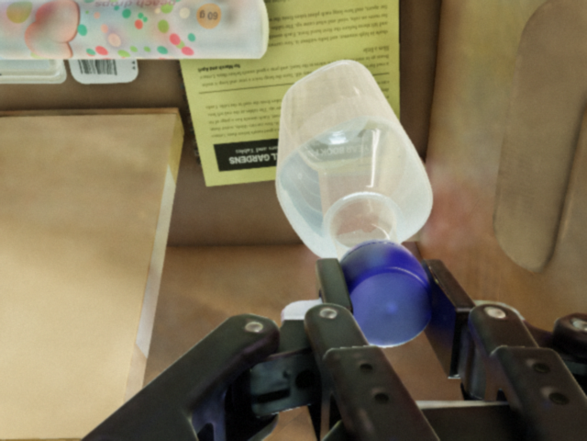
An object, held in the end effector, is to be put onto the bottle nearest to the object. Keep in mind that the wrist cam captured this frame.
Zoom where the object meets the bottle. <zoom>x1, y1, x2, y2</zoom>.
<zoom>300, 200, 440, 340</zoom>
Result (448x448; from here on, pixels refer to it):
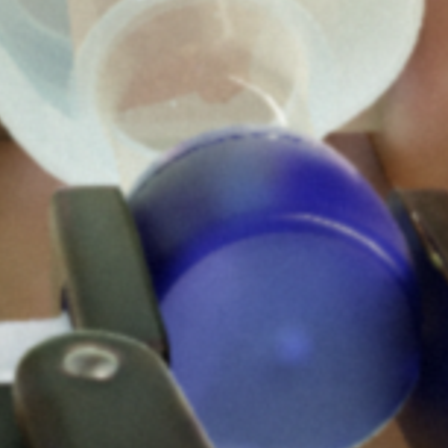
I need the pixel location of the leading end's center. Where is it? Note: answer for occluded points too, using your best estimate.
(242, 243)
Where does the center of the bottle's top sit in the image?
(221, 176)
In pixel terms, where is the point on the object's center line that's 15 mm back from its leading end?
(267, 315)
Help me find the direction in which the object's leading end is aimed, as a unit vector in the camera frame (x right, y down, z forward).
[-0.01, -0.37, 0.93]
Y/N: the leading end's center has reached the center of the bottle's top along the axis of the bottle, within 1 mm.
No
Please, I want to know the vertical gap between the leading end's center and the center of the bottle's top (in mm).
13.4
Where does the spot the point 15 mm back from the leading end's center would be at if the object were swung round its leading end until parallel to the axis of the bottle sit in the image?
(264, 331)
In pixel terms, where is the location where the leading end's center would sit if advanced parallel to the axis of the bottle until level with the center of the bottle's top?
(225, 174)
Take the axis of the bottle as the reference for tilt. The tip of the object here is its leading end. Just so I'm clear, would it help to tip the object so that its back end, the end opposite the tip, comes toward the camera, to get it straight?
No
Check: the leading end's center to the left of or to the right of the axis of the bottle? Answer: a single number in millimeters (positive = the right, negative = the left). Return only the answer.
0.5
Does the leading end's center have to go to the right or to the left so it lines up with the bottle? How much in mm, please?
0.5 mm left
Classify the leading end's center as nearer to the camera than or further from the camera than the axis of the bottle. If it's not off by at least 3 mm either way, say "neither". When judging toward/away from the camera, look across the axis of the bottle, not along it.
neither
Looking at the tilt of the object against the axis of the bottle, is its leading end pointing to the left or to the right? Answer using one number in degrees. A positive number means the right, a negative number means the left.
-2
